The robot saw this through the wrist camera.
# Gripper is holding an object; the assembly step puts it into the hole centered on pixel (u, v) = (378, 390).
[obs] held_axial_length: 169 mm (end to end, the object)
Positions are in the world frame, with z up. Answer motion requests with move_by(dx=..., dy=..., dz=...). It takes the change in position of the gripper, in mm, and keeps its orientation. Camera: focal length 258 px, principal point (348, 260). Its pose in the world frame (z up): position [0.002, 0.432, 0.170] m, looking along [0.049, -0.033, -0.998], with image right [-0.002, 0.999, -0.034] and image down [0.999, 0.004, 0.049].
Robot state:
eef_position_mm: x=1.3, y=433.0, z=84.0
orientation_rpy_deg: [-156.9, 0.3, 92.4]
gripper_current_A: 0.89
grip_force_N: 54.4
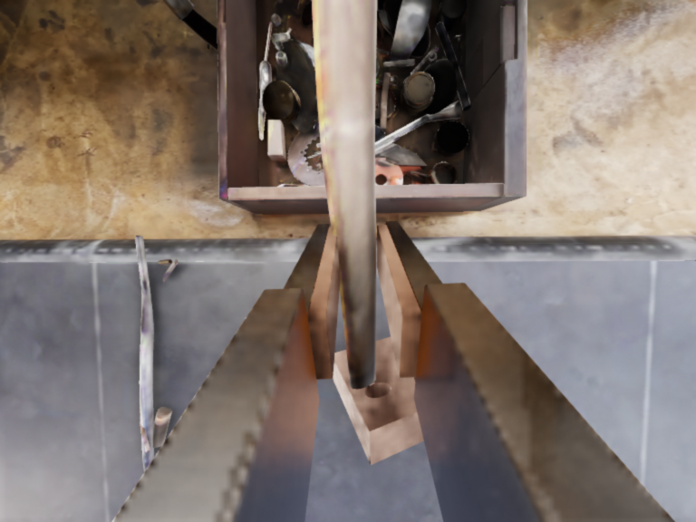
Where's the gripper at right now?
x=1.3, y=433.0, z=84.0
